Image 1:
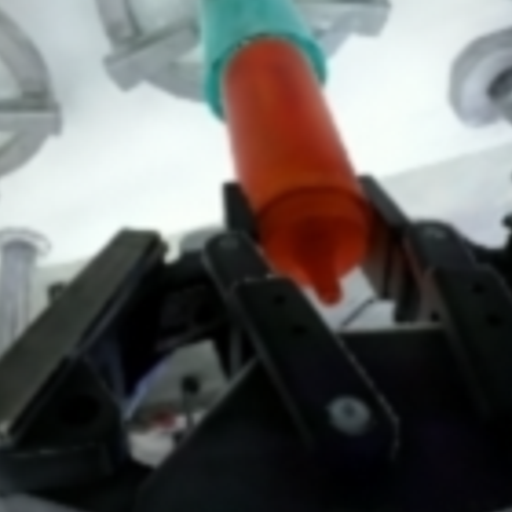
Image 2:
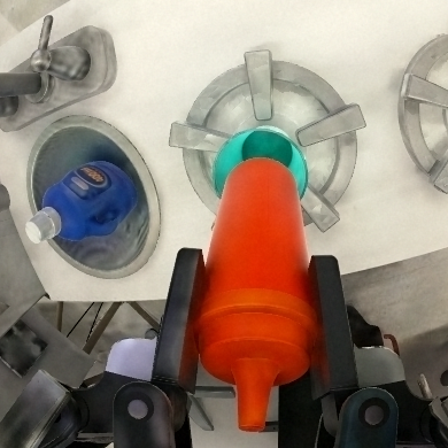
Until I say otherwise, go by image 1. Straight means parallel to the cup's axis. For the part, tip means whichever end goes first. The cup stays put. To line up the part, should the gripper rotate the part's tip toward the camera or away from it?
Rotate the tip 12° toward the camera.

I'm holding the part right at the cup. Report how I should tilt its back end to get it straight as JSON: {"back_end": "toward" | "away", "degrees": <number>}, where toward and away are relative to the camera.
{"back_end": "away", "degrees": 12}

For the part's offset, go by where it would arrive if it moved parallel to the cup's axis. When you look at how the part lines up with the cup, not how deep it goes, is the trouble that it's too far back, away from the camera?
No
